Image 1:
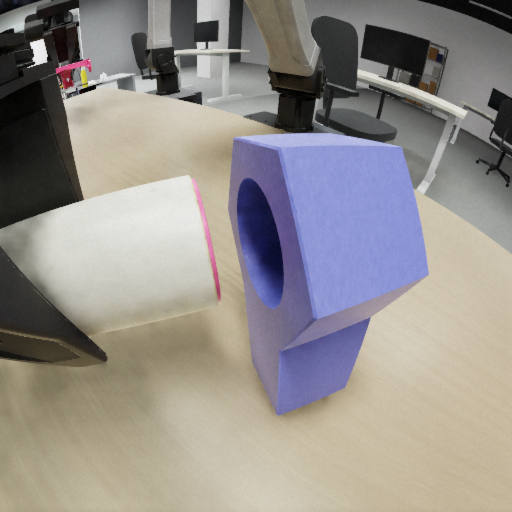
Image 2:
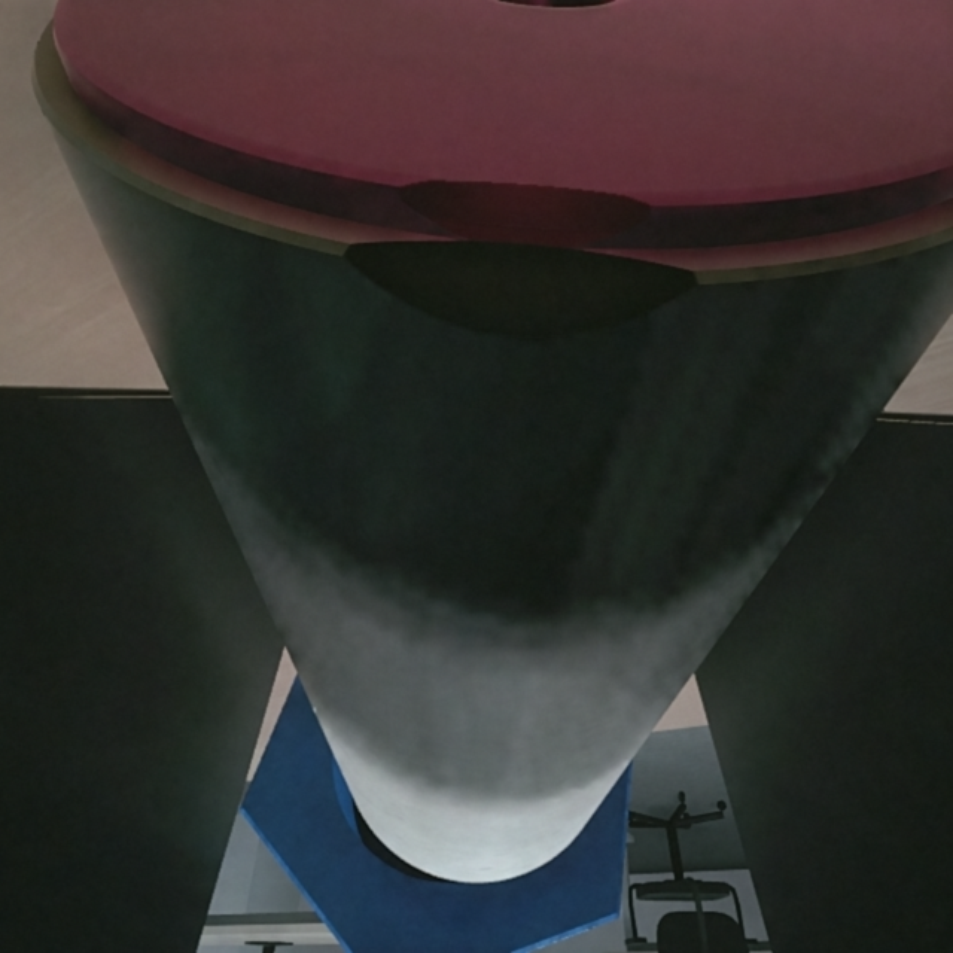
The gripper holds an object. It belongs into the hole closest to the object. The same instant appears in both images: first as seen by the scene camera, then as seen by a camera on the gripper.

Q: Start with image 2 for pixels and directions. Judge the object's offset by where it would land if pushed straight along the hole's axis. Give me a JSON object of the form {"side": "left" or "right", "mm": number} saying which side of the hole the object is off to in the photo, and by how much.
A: {"side": "right", "mm": 4}
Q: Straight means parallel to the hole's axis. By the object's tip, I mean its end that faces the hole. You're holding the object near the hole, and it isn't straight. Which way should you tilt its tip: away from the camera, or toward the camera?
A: away
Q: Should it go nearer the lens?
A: No
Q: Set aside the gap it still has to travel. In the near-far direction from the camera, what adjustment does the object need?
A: Move it farther from the camera.
